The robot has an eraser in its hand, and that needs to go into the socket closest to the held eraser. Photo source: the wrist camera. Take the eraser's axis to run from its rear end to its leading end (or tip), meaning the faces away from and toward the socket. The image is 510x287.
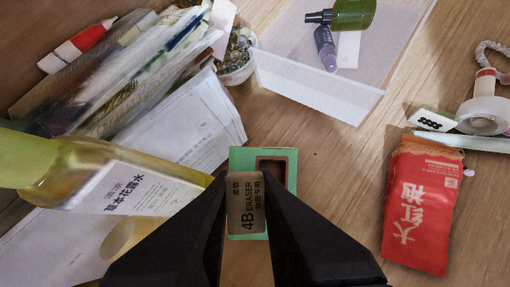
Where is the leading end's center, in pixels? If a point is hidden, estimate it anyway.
(245, 197)

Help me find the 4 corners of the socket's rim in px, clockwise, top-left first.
(258, 159), (286, 160), (284, 202), (256, 202)

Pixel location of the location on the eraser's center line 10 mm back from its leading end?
(245, 203)

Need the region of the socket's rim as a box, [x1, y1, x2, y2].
[256, 159, 286, 202]

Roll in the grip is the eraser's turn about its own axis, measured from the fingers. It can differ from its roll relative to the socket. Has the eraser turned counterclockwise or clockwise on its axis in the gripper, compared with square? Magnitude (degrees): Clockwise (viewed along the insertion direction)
Counterclockwise, 1°

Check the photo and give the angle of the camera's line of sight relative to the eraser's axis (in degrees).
21°

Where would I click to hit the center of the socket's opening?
(271, 181)

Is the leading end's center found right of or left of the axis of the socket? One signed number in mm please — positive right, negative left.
-23.3

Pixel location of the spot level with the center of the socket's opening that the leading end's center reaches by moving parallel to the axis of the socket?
(246, 184)

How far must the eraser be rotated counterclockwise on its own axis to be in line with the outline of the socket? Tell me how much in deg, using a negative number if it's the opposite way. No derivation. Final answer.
-3
